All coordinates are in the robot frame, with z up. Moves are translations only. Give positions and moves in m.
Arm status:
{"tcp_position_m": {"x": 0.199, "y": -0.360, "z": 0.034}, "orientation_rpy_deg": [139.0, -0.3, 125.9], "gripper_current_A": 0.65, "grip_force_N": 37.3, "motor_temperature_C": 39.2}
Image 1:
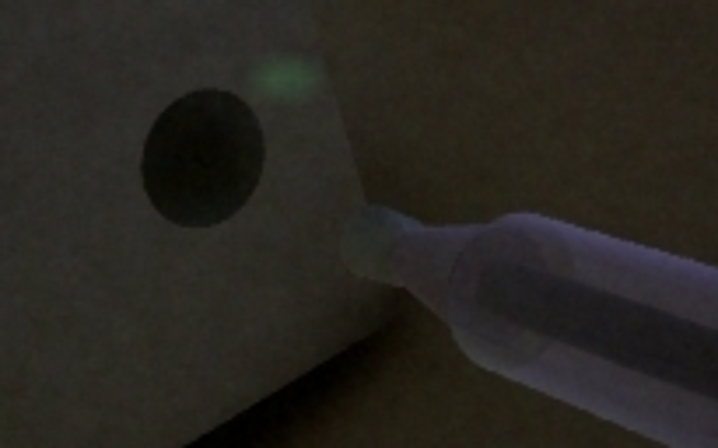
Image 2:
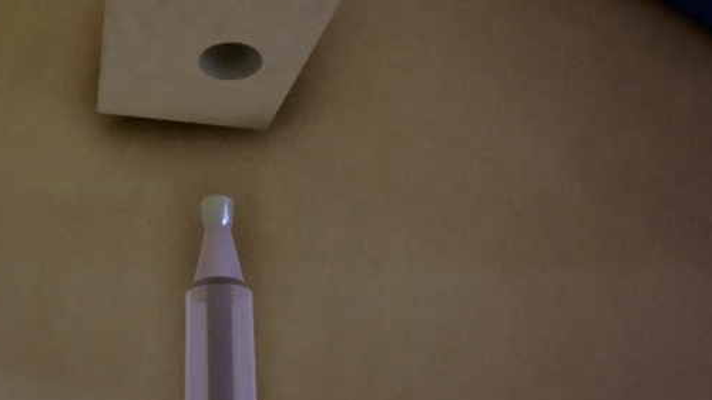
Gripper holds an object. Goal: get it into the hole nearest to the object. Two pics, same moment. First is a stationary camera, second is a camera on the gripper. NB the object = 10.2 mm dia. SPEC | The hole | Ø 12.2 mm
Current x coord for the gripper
0.199 m
